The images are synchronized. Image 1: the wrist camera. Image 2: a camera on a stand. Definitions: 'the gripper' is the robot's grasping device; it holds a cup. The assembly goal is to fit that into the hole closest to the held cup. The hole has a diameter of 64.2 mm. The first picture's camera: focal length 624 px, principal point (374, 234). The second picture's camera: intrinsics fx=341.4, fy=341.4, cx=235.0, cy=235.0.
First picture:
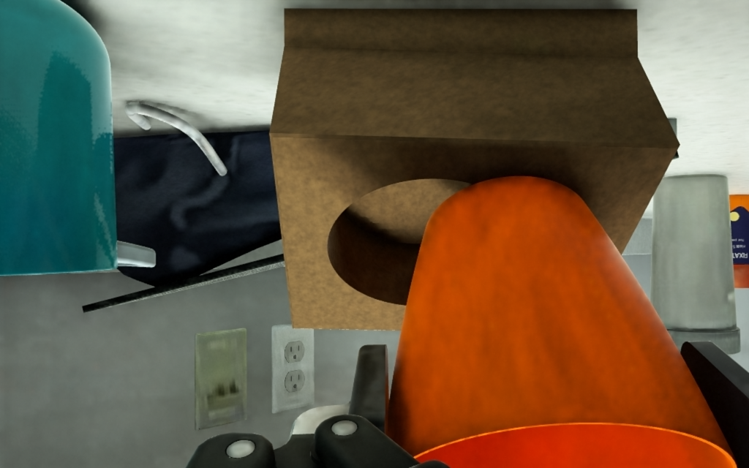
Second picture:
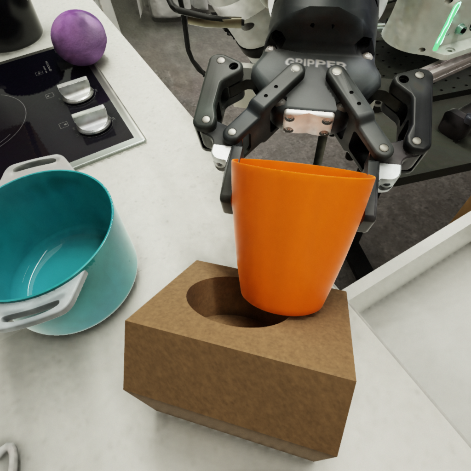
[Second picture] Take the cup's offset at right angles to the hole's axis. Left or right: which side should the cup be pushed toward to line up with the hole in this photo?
left

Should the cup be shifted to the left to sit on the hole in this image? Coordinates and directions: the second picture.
Yes

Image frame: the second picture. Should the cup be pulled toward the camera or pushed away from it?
pulled

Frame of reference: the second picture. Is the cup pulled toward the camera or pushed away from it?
pushed

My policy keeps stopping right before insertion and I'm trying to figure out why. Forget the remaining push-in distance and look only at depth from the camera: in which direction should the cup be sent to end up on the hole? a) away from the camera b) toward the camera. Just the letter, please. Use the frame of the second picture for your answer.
b
